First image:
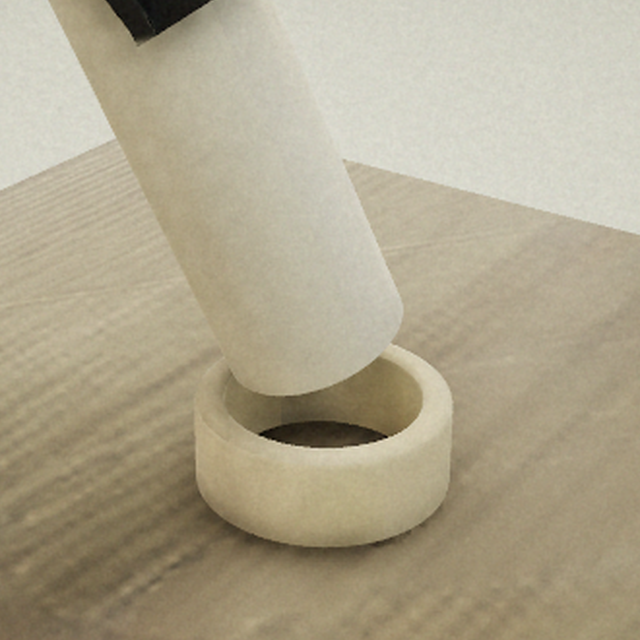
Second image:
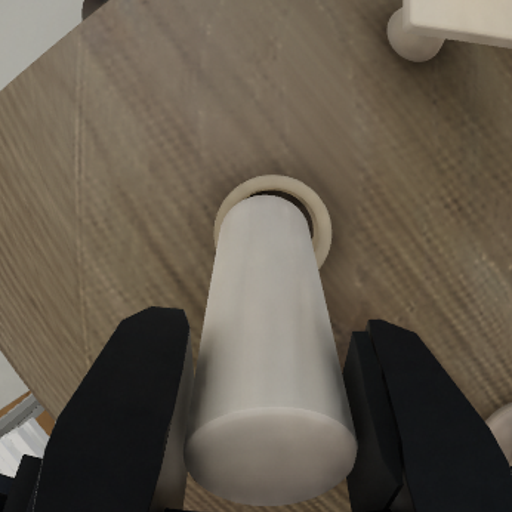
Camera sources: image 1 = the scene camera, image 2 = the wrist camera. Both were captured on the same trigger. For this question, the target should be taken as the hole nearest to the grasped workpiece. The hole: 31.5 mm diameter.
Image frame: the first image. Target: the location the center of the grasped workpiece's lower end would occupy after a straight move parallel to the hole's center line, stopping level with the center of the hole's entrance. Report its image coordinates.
(315, 381)
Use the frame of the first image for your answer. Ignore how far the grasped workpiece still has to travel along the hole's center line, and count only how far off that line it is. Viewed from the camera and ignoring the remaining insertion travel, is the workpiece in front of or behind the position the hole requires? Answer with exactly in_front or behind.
behind
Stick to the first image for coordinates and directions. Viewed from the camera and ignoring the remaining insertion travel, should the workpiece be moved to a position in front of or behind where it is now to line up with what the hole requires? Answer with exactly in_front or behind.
in_front
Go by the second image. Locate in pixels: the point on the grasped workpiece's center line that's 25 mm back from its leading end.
(267, 274)
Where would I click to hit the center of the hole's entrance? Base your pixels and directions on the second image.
(273, 233)
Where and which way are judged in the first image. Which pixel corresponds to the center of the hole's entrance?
(323, 391)
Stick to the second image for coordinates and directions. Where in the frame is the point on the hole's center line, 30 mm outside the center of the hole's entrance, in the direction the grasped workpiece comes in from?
(277, 239)
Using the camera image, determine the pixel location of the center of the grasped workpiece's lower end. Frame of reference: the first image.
(316, 334)
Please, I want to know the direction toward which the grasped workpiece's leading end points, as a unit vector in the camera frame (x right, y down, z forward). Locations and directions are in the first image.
[0.36, 0.81, 0.47]
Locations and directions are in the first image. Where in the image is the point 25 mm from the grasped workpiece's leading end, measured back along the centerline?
(260, 210)
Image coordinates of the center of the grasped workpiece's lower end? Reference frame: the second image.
(264, 236)
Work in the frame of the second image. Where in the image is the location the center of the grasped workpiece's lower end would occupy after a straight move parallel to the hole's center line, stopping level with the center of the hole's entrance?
(264, 234)
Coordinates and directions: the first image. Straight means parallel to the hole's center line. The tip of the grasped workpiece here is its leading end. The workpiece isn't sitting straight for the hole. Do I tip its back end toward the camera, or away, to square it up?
Away
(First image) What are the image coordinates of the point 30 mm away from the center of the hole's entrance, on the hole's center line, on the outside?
(326, 221)
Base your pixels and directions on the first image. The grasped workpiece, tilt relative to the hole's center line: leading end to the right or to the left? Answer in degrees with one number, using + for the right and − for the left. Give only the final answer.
+21
